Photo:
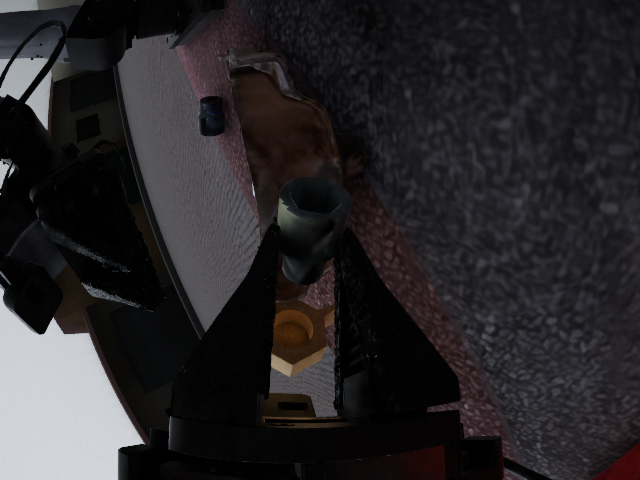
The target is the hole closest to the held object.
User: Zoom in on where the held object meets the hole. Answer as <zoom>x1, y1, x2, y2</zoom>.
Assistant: <zoom>140, 130, 440, 430</zoom>
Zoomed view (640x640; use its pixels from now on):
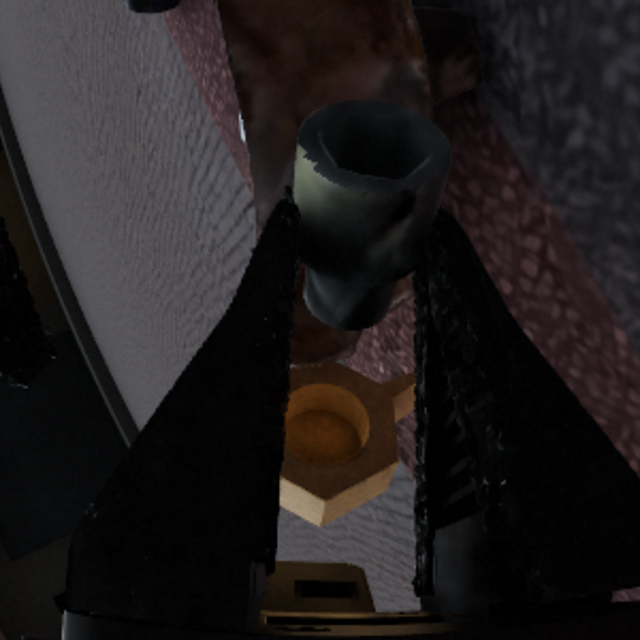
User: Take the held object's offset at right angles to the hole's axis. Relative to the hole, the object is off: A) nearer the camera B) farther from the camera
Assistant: A
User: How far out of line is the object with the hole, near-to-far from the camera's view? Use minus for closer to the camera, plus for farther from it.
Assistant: -9.8 mm
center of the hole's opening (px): (323, 423)
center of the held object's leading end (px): (347, 296)
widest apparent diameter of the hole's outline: 93 px
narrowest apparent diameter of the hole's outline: 82 px
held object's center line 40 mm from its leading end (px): (373, 152)
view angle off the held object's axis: 39°
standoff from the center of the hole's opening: 82.2 mm
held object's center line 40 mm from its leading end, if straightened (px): (373, 153)
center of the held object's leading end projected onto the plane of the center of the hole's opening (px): (321, 449)
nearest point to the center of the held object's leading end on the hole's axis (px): (350, 263)
